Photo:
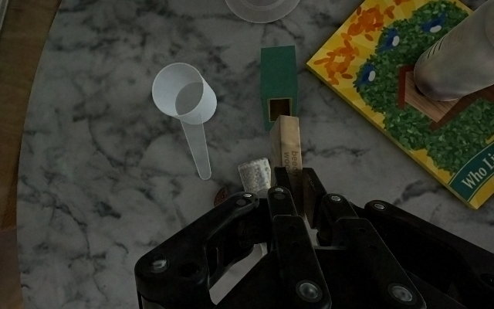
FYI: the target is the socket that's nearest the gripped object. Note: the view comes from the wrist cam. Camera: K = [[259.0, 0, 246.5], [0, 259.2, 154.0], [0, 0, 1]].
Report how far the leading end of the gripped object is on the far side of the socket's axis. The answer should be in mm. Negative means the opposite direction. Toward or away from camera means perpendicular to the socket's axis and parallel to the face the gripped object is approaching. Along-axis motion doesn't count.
-4.1
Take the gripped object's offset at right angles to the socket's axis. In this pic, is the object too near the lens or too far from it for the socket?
Too near
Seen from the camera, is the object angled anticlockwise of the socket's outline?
No
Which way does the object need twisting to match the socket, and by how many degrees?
Counterclockwise, 19°
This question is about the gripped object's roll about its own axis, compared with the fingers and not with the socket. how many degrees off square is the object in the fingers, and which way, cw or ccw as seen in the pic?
10° cw
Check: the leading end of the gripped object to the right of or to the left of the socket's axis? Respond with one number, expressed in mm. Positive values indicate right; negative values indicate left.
2.3
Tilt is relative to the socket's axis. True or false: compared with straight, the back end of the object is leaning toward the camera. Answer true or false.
false
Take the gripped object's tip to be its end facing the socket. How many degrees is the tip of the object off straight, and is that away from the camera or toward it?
4°, toward the camera
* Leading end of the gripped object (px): (283, 124)
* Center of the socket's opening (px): (279, 110)
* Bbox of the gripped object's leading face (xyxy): [269, 114, 298, 133]
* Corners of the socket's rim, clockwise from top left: (268, 99), (290, 98), (290, 120), (270, 121)
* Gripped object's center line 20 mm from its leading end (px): (284, 148)
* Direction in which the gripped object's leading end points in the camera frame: [0.02, -0.91, 0.42]
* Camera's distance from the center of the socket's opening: 21.2 cm
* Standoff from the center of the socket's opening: 16.3 mm
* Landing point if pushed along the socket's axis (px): (282, 107)
